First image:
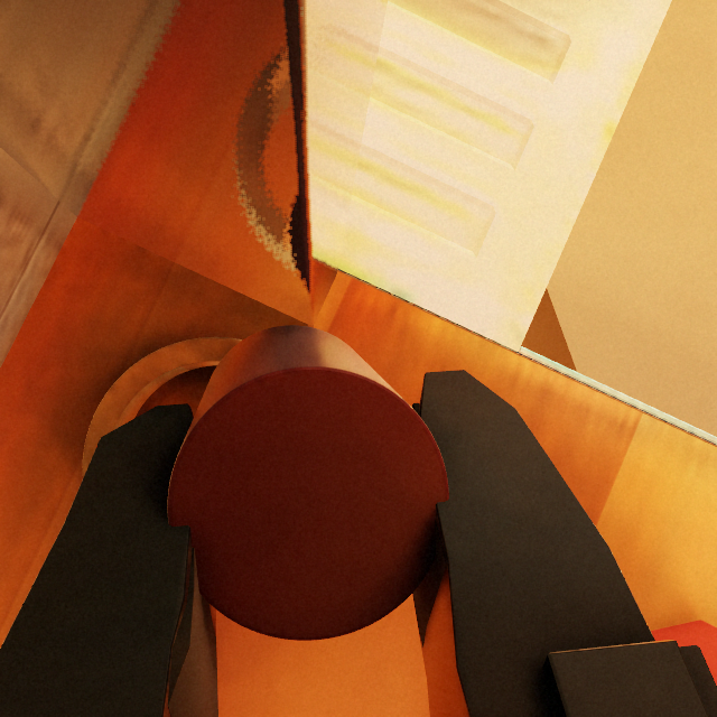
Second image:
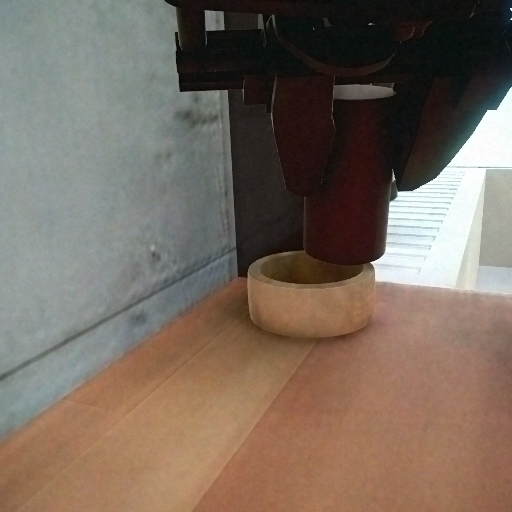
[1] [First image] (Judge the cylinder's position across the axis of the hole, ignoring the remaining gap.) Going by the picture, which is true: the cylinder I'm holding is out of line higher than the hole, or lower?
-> higher

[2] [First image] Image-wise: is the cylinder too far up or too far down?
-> Too far up

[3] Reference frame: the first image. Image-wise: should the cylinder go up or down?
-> Down

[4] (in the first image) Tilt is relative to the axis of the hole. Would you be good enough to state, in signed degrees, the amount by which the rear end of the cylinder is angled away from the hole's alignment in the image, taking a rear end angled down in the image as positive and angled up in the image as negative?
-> +9°

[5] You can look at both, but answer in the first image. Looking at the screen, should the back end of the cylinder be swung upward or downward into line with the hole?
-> upward

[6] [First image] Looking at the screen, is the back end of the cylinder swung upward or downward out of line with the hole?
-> downward

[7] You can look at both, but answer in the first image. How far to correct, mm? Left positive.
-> 12 mm

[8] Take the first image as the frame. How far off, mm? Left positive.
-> -12 mm

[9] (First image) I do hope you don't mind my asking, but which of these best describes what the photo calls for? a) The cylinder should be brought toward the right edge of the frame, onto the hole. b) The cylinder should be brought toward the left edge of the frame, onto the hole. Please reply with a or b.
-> b
